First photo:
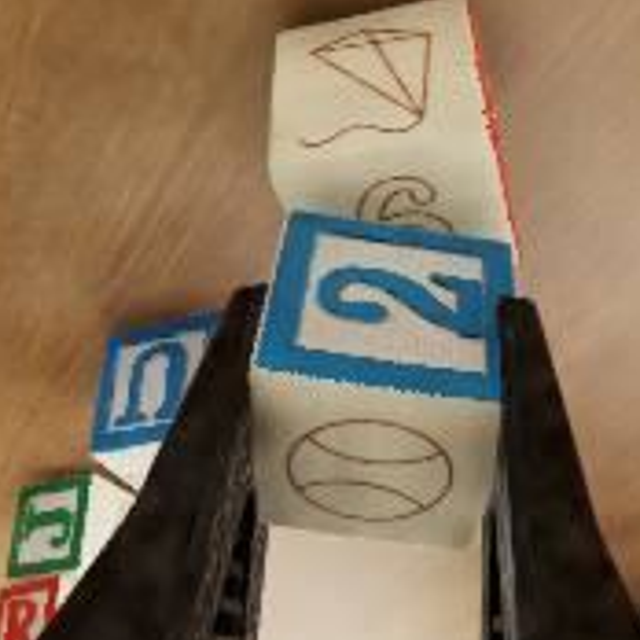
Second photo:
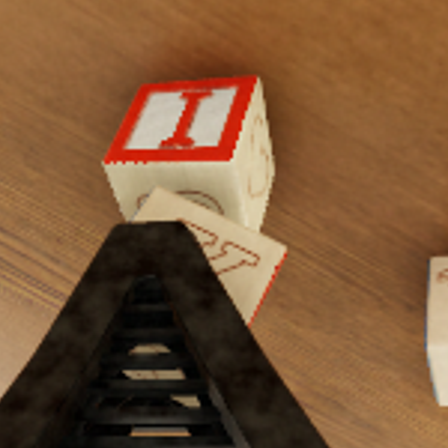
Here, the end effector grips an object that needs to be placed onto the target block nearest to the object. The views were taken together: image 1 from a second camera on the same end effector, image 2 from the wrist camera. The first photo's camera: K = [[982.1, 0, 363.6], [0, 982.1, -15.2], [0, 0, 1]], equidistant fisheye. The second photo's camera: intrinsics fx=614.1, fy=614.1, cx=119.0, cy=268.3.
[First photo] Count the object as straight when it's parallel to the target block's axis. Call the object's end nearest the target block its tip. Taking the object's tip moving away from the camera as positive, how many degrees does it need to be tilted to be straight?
-13°
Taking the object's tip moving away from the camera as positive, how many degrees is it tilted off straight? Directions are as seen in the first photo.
13°
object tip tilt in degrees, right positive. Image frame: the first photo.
5
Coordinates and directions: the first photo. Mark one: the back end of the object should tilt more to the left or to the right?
right
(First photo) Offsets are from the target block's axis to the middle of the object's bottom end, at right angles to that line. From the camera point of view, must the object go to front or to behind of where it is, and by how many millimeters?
To front, 9.0 mm
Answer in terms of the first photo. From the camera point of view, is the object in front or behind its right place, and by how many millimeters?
Behind, 9.0 mm
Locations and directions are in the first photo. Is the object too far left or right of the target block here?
left
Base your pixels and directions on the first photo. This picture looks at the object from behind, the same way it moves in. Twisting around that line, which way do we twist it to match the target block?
Counterclockwise.
